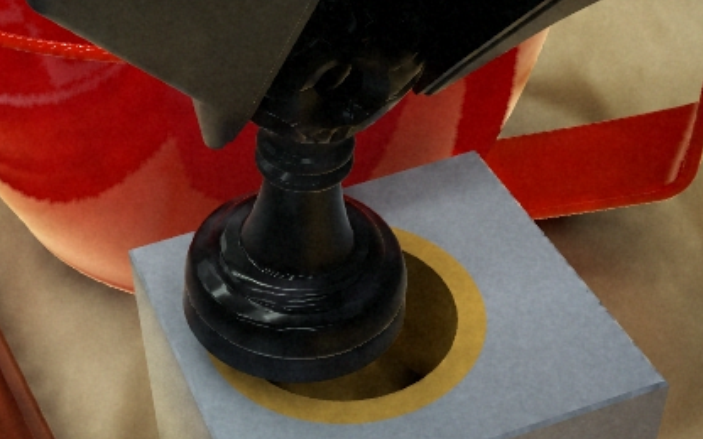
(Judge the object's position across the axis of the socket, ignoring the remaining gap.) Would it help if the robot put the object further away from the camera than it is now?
No
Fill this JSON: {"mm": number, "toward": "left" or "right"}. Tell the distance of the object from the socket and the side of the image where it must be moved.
{"mm": 7, "toward": "right"}
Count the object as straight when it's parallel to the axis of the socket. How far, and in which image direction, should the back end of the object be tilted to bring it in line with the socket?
4° to the left
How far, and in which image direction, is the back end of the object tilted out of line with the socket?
4° to the right
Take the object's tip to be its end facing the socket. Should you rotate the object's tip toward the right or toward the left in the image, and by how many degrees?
Toward the right, 4°
